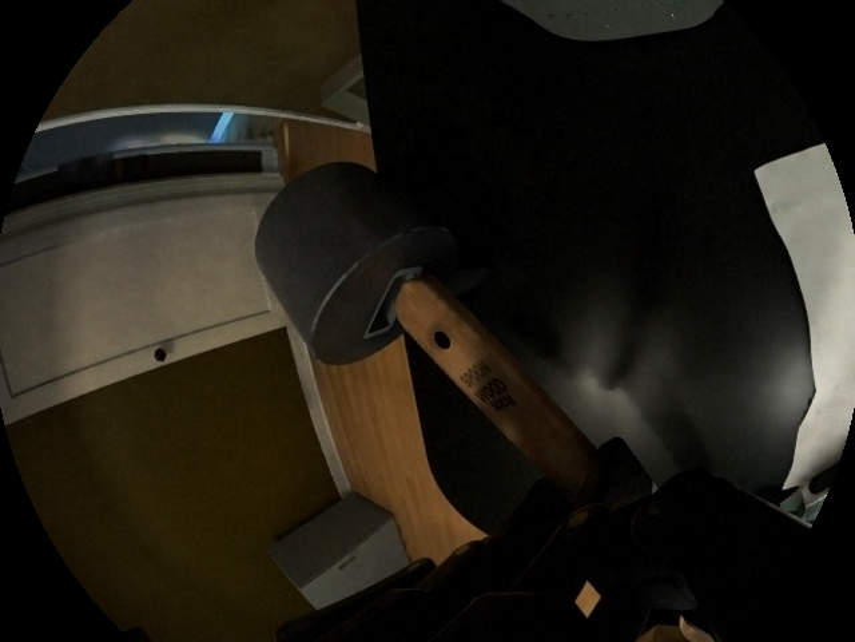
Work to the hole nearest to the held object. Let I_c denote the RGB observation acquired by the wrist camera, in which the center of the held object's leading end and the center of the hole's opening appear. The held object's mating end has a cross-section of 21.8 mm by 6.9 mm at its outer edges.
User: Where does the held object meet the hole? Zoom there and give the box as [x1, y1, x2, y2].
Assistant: [190, 140, 560, 510]
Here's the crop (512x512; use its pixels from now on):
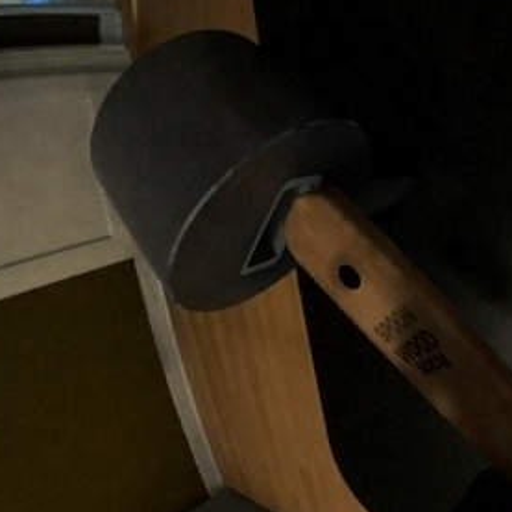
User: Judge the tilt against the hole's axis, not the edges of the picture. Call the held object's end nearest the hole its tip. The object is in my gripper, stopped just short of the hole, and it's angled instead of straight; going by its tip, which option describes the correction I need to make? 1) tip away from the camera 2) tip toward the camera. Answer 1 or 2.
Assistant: 1
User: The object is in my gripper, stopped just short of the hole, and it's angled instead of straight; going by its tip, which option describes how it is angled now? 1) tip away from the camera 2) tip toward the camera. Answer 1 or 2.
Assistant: 2
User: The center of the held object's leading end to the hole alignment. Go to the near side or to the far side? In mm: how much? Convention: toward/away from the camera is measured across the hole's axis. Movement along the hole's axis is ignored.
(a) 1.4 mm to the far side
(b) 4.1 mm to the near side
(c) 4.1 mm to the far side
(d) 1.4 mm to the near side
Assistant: c
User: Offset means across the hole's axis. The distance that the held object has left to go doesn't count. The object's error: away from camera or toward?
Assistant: Toward the camera.
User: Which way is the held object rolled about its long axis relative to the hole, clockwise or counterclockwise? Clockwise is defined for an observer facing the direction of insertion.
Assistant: counterclockwise
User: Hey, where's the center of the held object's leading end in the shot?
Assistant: (296, 205)
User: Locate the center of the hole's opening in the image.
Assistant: (279, 227)
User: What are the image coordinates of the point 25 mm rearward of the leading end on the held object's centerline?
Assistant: (370, 283)
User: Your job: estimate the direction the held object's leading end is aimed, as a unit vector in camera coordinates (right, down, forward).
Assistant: [-0.66, -0.72, 0.21]
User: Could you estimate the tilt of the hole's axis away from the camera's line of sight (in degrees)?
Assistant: 65.1
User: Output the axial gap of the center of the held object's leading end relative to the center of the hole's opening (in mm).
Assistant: 0.7
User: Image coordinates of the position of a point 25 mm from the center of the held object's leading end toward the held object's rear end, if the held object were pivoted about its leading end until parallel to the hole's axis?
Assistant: (370, 281)
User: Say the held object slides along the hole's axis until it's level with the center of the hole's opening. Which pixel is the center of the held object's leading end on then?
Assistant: (294, 203)
